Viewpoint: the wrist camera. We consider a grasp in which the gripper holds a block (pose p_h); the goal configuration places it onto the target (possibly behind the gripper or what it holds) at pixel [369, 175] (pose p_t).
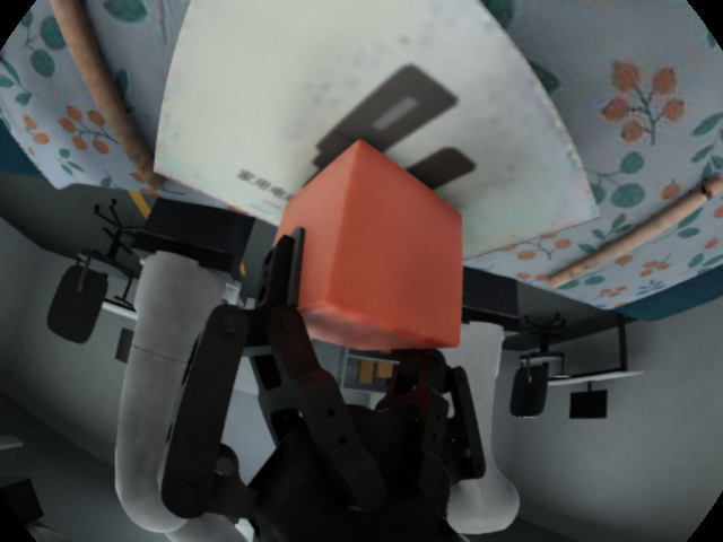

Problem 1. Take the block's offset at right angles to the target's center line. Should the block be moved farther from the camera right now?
No
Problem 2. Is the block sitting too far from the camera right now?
Yes
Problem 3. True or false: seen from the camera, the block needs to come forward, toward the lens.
True
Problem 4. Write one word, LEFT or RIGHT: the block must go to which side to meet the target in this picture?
LEFT
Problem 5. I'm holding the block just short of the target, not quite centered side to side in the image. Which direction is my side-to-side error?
Rightward.
